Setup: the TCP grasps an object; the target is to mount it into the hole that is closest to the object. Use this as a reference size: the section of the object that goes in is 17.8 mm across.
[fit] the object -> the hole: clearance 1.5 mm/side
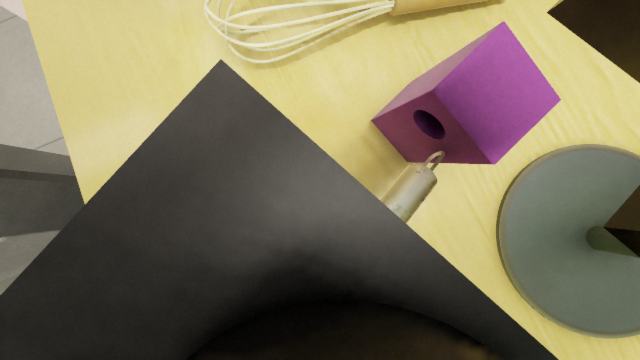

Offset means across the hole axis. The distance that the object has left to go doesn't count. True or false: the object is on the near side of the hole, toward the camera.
False
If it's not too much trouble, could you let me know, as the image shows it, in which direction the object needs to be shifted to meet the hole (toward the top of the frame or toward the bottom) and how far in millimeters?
Toward the top of the frame, 14.8 mm
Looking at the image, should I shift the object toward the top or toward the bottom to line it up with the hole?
Shift it toward the top of the image.
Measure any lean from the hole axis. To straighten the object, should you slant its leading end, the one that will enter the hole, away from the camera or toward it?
toward
